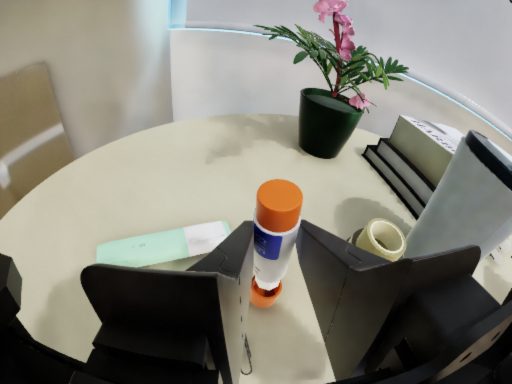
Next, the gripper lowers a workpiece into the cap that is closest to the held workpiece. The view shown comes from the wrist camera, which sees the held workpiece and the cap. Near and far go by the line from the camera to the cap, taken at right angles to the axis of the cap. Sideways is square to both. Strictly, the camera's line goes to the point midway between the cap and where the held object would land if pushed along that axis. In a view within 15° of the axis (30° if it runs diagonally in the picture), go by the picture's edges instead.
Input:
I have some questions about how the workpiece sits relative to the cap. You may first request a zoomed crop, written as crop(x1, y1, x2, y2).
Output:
crop(210, 210, 320, 320)
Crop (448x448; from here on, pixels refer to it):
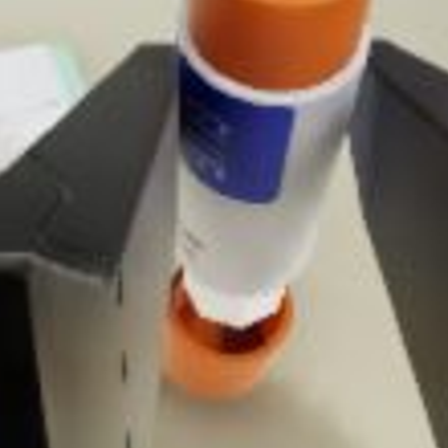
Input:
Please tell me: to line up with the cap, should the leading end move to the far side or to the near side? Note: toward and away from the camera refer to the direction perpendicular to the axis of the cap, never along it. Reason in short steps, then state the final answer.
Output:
Leading end at (235, 279), cap at (230, 304)
Gap along the axis ≈ 5.7 mm
Pushed straight in, it lands at (229, 294)
Its miss has a component of 9.5 px to the far side
Scale that way ≈ 5.33 px/mm
Offset = 9.5 / 5.33 = 1.8 mm
=> Near side
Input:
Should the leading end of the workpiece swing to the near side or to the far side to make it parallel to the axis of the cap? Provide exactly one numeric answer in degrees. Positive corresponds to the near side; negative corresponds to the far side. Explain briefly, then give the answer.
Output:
Leading end at (235, 279)
50 mm back along its center line: (262, 104)
If it were straight, that would be at (306, 92)
The difference has a component of 23.7 px to the near side
At about 6.57 px/mm, that's 23.7 / 6.57 = 3.6 mm
Its back end leans asin(3.6 / 50) = 4° that way, so its leading end points to the far side
=> +4
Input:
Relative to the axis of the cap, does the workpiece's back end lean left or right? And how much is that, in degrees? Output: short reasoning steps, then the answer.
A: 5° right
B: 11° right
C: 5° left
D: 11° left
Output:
Leading end at (235, 279)
50 mm back along its center line: (262, 104)
If it were straight, that would be at (306, 92)
The difference has a component of 36.9 px left
At about 8.49 px/mm, that's 36.9 / 8.49 = 4.3 mm
Its back end leans asin(4.3 / 50) = 5° that way, so its leading end points right
=> C
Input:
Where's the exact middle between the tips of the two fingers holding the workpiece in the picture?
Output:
(249, 84)
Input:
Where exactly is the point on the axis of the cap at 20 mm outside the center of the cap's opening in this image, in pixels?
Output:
(252, 248)
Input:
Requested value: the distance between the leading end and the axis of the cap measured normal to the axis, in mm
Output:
1.9
